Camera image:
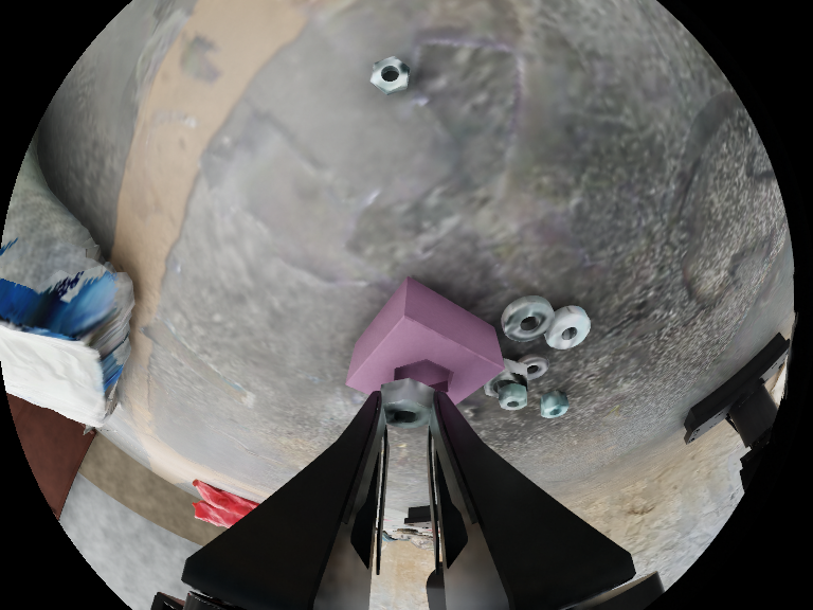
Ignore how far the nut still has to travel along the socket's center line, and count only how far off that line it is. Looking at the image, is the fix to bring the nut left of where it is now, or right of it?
The fix is to bring it right.
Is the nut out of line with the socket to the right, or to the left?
left
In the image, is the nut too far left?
Yes
